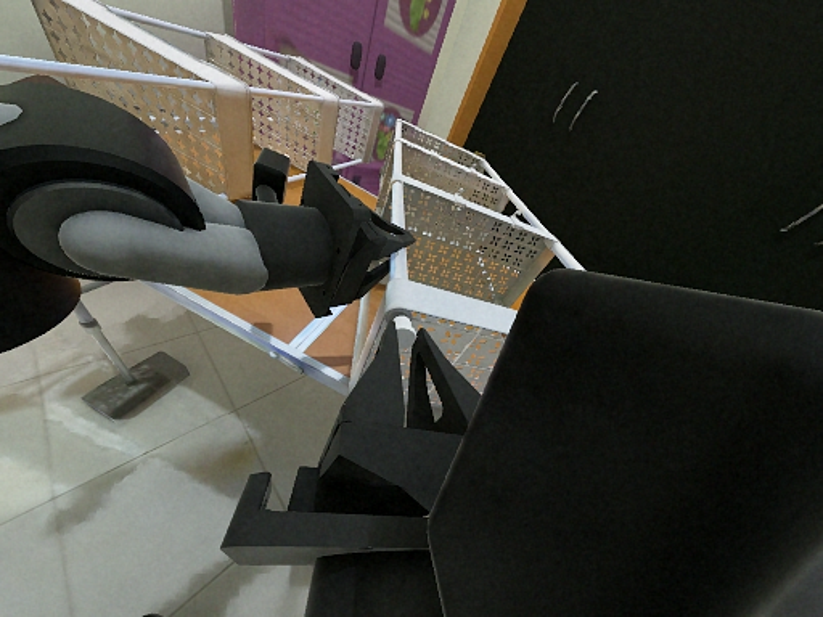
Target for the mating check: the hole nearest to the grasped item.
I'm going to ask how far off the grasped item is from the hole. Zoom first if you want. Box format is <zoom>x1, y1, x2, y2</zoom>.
<zoom>340, 230, 510, 400</zoom>
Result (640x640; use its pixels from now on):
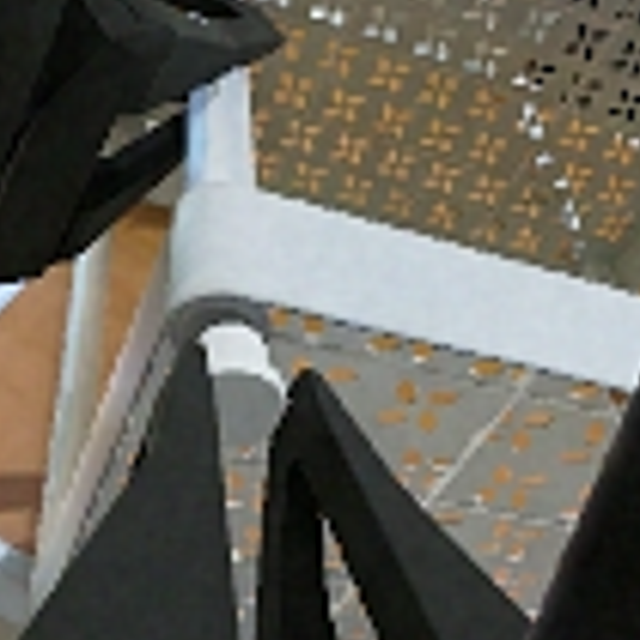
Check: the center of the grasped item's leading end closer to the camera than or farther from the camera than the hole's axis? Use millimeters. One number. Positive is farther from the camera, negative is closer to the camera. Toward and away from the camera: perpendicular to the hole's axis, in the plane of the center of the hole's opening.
0.6
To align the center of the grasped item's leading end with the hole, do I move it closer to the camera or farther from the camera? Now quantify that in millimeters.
closer, 0.6 mm
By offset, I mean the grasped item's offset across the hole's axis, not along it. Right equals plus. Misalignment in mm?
1.8 mm
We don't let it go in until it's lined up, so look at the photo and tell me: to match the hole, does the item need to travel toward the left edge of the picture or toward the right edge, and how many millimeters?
Toward the left edge, 1.8 mm
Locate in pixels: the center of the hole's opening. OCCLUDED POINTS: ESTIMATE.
[219, 334]
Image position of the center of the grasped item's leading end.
[229, 349]
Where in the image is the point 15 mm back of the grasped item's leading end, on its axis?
[231, 407]
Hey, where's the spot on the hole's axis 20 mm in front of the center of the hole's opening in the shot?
[219, 420]
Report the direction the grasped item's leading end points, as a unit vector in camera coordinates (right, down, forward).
[-0.05, -0.60, 0.80]
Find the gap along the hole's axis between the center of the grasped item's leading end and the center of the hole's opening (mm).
3.3 mm
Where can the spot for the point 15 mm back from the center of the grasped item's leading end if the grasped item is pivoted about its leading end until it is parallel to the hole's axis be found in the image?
[230, 414]
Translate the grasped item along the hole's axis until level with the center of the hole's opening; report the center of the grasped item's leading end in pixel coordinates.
[229, 336]
